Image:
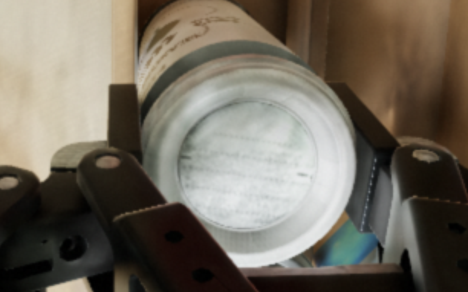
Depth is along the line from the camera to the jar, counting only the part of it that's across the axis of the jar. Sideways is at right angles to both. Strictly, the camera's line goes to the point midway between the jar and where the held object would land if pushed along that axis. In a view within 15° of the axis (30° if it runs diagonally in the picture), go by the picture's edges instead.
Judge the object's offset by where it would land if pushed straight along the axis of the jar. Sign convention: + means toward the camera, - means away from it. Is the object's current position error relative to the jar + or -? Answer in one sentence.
The error is -.
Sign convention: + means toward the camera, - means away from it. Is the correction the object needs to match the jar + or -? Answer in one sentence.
The correction is +.
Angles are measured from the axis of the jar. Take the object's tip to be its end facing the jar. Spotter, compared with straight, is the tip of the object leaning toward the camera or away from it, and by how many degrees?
Toward the camera, 4°
